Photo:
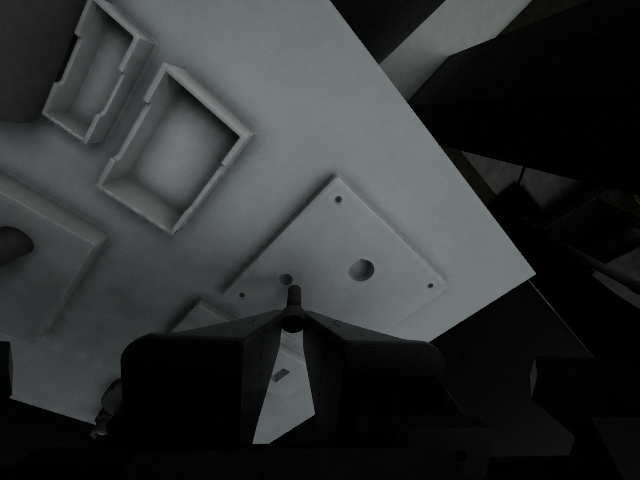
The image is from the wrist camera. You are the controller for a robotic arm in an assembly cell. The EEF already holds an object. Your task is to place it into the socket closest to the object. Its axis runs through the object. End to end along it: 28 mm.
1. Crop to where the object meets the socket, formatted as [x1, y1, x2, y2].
[250, 250, 350, 350]
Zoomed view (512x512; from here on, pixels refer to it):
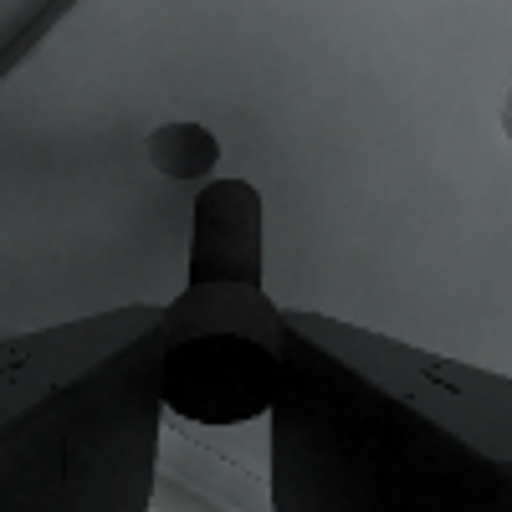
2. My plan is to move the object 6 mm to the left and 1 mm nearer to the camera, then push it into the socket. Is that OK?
Yes. It's already straight, so go ahead.
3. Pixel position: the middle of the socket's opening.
(182, 151)
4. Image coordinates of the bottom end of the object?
(228, 205)
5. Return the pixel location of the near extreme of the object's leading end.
(231, 178)
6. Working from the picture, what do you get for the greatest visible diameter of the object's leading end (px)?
68 px
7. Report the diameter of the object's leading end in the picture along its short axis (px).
54 px
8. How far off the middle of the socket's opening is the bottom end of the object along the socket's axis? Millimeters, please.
9 mm
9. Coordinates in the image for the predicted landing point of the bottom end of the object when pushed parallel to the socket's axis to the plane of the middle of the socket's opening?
(232, 159)
